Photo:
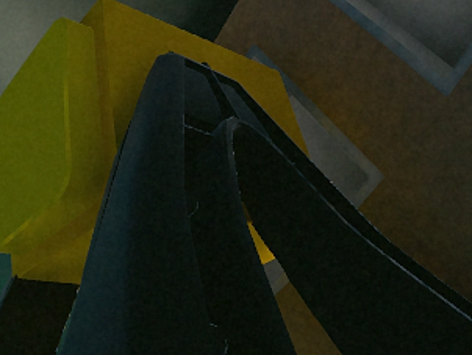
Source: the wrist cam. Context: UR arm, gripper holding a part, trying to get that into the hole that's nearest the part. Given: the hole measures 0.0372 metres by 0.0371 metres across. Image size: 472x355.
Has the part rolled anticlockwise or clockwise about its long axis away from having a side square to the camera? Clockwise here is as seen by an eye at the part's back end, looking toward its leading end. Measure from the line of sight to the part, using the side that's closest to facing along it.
anticlockwise

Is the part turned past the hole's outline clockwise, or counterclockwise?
clockwise

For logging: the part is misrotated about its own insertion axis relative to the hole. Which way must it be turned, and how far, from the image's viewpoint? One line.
counterclockwise 17 degrees

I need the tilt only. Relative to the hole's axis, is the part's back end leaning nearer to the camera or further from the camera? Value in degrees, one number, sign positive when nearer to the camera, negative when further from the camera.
-1

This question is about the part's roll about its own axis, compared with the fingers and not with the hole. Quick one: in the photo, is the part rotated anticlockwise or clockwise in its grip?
It's rotated clockwise in its grip.

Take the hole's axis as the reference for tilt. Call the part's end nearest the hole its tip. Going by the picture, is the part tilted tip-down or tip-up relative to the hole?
tip-down

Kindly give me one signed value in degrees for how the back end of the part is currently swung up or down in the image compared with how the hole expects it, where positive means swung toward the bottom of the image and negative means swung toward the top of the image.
-10°

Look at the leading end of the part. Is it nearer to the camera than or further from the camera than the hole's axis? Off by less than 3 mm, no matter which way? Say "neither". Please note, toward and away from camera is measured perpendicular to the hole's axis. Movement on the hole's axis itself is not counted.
nearer

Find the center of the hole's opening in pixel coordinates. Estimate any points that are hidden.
(257, 178)

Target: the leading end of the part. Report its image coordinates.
(242, 184)

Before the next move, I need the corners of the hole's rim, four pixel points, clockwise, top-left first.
(254, 55), (370, 176), (258, 298), (175, 175)

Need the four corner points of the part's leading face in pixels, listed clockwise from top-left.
(175, 151), (279, 70), (336, 228), (204, 290)

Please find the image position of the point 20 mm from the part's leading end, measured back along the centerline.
(155, 168)

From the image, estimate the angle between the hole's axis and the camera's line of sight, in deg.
40

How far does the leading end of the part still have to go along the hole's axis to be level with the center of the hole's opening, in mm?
10.5 mm

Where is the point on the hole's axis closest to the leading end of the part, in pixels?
(222, 180)

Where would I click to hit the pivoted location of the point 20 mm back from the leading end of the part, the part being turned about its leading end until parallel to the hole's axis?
(156, 191)

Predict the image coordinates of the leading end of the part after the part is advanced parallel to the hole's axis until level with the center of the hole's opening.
(276, 181)
